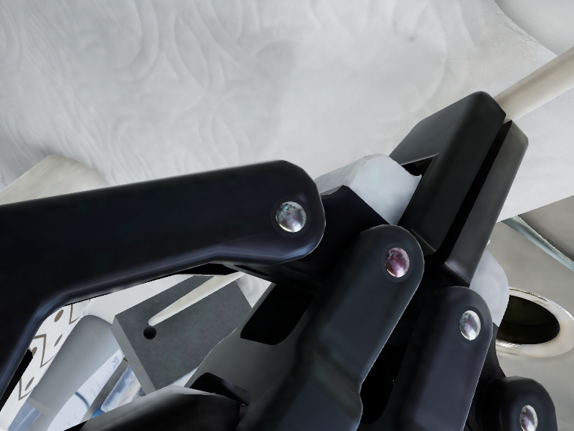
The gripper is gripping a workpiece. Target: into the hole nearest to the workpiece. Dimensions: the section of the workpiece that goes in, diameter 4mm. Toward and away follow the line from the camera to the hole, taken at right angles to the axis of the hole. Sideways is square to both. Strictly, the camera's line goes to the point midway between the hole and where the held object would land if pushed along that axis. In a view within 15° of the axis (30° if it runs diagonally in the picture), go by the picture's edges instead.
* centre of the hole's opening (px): (150, 332)
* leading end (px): (151, 322)
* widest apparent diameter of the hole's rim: 13 px
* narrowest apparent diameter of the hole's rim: 12 px
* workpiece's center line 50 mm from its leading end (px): (200, 292)
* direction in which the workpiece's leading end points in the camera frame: [-0.58, 0.39, 0.71]
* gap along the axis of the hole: 2 mm
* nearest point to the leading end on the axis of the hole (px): (150, 331)
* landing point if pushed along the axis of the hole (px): (150, 323)
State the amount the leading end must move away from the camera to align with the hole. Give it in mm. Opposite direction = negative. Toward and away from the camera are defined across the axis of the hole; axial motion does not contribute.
-4
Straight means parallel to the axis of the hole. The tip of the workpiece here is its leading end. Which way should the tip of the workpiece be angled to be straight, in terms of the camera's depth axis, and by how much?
Away from the camera, 5.8°
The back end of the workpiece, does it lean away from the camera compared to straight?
Yes
